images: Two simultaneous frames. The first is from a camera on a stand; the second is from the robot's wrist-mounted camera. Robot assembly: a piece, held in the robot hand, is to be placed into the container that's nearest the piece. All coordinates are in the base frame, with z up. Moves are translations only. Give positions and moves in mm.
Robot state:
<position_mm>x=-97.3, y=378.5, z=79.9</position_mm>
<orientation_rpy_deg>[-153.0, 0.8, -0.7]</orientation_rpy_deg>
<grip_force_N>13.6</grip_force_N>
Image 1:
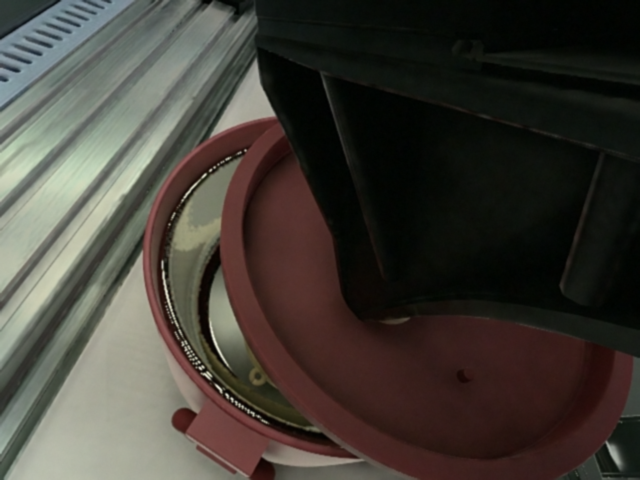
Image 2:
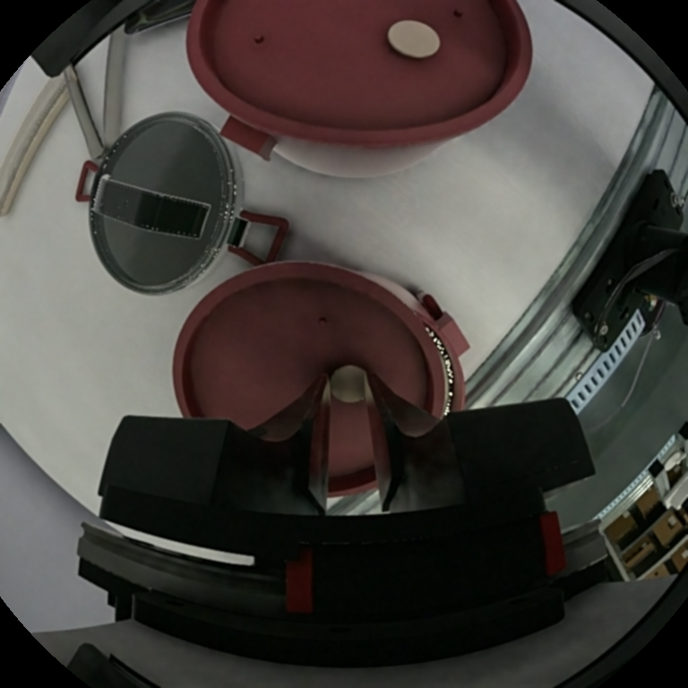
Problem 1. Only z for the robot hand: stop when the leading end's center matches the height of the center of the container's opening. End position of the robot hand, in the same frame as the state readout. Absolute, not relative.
x=-97.3, y=378.5, z=76.1
